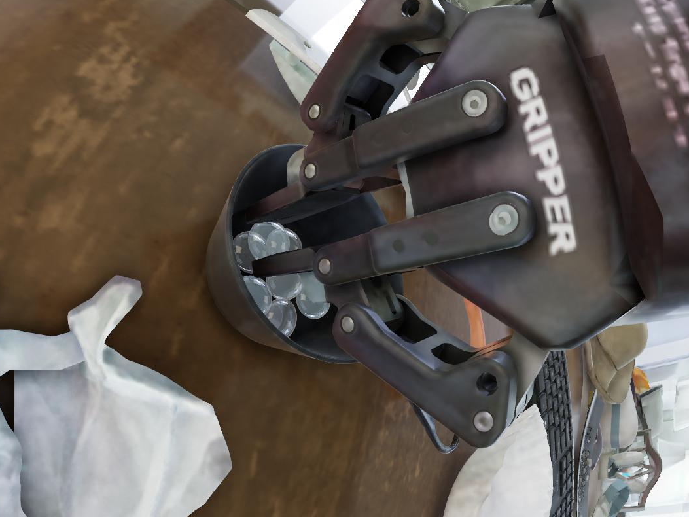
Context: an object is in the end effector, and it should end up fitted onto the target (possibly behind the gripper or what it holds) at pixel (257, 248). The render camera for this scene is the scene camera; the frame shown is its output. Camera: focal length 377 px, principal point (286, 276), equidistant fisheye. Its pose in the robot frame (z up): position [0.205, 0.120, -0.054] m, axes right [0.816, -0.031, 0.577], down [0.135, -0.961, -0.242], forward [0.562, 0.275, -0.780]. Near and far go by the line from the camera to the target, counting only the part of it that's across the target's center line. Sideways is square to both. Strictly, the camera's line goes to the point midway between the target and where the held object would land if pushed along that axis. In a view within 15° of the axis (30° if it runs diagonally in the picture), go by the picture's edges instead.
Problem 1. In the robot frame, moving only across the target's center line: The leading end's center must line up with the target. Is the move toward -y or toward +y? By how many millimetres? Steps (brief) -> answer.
Move toward the bottom of the picture ≈ 0.2 mm, along [0.58, -0.81, 0.00]
Move further from the camera ≈ -0.6 mm, along [0.81, 0.58, 0.00]
y: 0.2 × -0.81 + -0.6 × 0.58 = -0.5 mm
Final answer: -y, 0.5 mm

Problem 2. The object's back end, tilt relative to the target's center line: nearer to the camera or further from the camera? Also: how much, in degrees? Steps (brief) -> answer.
If it were straight, the object would be seen about 38° from end-on
It's seen about 35° from end-on
Its back end leans 38 - 35 = 3° nearer to the camera, so its leading end points further from the camera
Final answer: Nearer, 3°

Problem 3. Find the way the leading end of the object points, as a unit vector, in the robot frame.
[-0.01, 0.13, -0.99]

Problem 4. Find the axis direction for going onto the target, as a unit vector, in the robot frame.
[0.00, 0.00, -1.00]

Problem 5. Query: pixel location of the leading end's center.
(264, 243)

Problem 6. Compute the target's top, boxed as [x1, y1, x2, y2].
[246, 235, 268, 260]

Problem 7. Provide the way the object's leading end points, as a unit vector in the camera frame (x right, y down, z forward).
[-0.59, 0.11, 0.80]

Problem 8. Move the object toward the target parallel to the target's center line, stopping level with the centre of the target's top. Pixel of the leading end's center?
(258, 247)
